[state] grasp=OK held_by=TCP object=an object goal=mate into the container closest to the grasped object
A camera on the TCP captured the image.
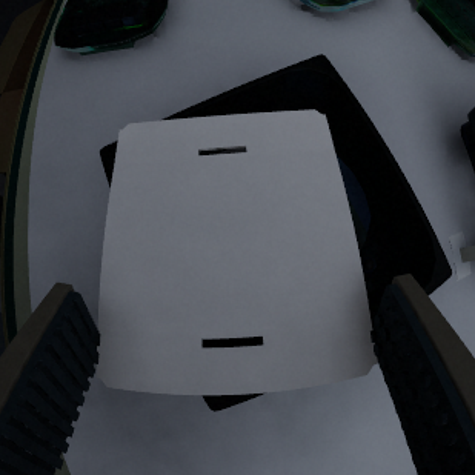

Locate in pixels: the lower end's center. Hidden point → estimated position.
(226, 239)

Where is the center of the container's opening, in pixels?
(280, 220)

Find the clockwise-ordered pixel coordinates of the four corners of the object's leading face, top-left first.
(119, 143), (327, 128), (372, 347), (99, 361)

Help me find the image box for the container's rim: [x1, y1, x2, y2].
[104, 58, 448, 406]

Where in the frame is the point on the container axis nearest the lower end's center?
(284, 216)

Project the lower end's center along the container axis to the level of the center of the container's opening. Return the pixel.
(228, 241)

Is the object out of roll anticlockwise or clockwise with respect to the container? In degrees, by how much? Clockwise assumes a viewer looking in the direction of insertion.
clockwise, 22°

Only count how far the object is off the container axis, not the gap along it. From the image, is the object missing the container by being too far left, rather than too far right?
Yes

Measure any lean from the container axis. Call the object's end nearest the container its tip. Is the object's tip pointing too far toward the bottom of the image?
Yes

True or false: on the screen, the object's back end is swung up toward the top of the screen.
True

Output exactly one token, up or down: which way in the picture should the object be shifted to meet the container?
up

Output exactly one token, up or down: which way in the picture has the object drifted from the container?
down

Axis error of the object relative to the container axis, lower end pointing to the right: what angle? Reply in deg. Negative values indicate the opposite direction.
1
